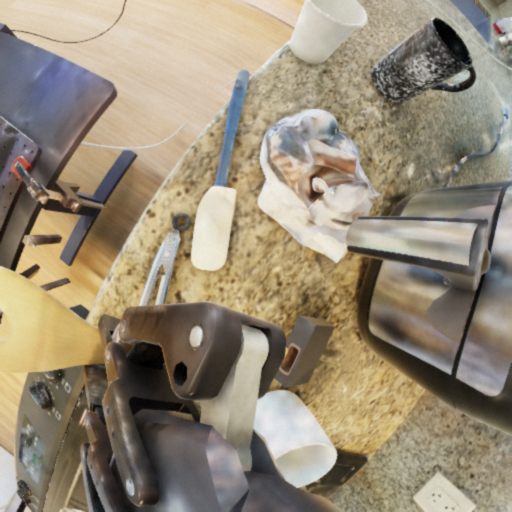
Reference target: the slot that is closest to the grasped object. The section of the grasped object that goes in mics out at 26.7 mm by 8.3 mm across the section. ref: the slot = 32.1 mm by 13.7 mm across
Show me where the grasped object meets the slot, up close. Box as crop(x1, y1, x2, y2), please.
crop(230, 320, 330, 420)
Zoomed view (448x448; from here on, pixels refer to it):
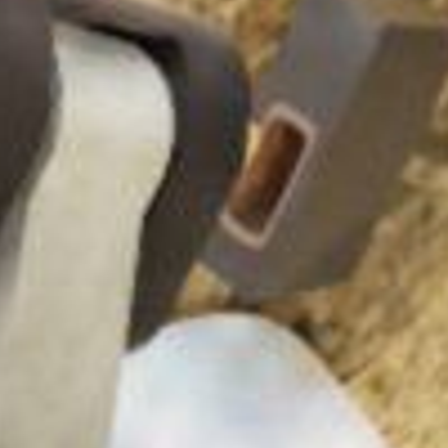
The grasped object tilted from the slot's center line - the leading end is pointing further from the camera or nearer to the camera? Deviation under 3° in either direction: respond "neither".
Further
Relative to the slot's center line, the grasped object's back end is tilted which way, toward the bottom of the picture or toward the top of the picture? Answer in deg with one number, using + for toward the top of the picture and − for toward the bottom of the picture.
1
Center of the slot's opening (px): [266, 176]
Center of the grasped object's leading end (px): [234, 166]
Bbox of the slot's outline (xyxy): [224, 111, 310, 240]
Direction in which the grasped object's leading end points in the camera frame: [0.61, 0.30, 0.73]
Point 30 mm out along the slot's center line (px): [193, 182]
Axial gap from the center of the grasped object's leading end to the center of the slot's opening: 17.2 mm
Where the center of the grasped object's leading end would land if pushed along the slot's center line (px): [274, 163]
